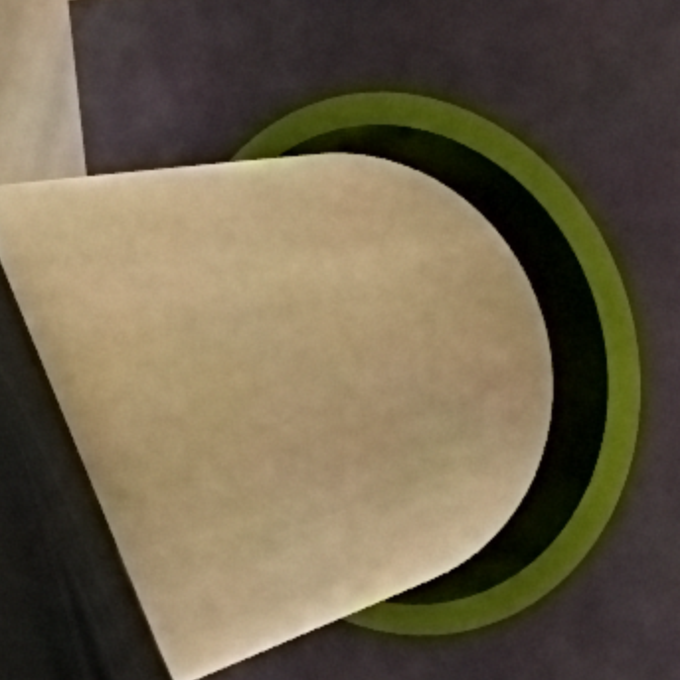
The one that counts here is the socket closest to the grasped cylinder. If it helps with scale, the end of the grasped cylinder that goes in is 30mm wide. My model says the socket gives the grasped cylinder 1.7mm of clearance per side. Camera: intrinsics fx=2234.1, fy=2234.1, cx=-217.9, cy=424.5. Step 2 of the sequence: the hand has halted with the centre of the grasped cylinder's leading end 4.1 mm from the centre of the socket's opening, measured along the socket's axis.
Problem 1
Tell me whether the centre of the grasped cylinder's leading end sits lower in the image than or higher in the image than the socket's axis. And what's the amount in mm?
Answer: Higher, 0.3 mm
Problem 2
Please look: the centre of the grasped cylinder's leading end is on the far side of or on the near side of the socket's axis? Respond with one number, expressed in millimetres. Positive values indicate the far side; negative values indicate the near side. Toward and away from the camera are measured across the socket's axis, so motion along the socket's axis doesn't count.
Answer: 0.2
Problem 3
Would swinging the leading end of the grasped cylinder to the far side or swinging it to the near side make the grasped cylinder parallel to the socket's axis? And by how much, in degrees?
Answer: Near side, 6°
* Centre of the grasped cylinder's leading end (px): (345, 373)
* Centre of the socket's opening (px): (381, 367)
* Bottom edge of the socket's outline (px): (446, 602)
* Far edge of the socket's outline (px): (195, 416)
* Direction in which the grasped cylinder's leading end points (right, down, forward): [0.66, -0.14, 0.74]
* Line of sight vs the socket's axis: 34°
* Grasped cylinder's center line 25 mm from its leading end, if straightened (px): (112, 434)
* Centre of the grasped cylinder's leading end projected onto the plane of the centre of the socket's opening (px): (378, 364)
